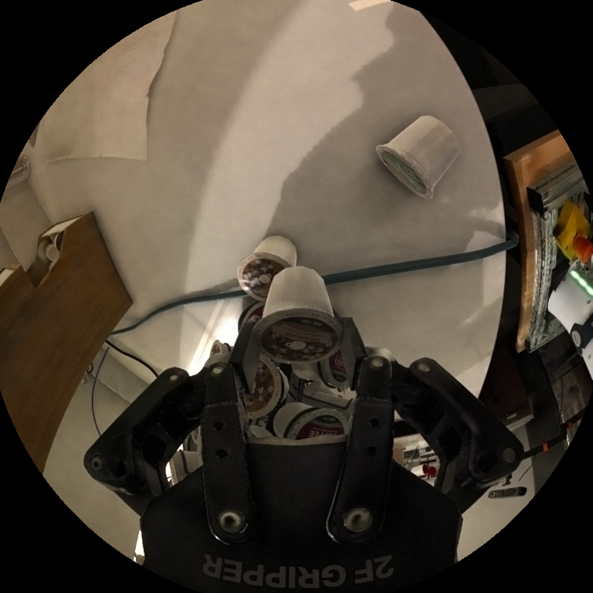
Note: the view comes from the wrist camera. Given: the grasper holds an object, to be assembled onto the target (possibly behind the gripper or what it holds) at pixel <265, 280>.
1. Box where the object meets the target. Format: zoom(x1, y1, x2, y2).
zoom(190, 150, 440, 400)
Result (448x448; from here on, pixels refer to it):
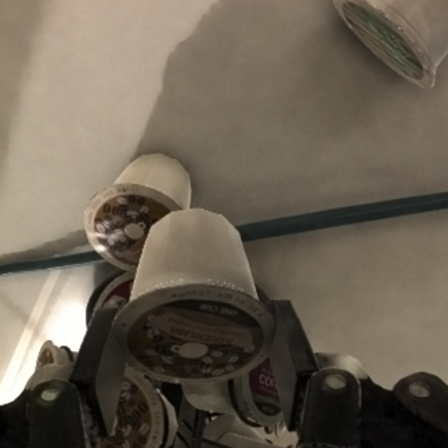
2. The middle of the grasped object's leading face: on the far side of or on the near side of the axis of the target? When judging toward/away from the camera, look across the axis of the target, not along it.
Near side
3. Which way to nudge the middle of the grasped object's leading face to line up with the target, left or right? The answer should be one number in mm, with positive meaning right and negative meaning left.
-24
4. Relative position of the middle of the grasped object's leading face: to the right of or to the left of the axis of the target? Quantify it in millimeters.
24 mm right
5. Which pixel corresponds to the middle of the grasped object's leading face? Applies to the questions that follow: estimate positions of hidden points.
(193, 247)
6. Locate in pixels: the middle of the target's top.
(136, 234)
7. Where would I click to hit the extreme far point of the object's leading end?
(180, 279)
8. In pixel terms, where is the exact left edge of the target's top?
(83, 217)
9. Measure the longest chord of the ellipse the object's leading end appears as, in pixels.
95
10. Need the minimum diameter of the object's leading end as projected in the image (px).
73
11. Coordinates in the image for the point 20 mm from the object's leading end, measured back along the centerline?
(193, 284)
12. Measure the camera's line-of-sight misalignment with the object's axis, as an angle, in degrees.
40.0
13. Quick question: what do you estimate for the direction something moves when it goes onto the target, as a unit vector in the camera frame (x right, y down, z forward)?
[0.14, -0.65, 0.74]
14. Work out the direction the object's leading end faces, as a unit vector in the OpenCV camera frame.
[-0.01, -0.67, 0.74]
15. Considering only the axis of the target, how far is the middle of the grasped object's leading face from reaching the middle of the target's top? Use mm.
17 mm
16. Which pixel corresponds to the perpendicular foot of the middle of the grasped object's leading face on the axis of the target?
(125, 259)
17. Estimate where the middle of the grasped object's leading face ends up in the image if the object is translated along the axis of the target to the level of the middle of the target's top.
(198, 221)
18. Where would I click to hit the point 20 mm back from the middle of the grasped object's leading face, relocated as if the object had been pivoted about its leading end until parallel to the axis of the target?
(184, 283)
